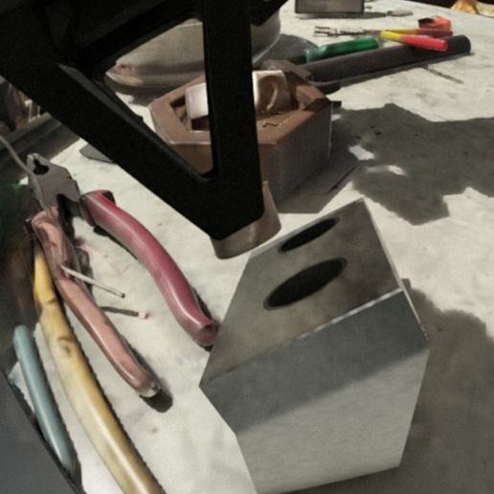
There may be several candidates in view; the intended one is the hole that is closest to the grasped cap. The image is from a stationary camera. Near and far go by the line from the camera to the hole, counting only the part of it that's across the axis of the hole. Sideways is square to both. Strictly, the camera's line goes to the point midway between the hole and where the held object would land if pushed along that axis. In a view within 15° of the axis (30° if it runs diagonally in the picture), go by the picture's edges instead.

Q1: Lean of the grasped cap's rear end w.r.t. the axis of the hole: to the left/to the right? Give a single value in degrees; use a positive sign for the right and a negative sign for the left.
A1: 3

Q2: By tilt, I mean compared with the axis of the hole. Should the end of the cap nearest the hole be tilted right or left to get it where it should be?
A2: right

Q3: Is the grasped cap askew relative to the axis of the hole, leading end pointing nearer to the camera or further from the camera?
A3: Further

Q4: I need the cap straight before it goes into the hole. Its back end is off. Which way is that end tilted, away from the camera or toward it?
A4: Toward the camera.

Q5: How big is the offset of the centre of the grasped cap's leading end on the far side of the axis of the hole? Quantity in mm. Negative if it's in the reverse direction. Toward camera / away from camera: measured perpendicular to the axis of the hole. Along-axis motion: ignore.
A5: -2.5

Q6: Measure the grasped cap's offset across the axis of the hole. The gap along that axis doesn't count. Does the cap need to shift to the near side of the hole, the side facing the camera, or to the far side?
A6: far
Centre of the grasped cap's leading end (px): (250, 242)
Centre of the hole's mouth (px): (304, 282)
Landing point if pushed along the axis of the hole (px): (282, 298)
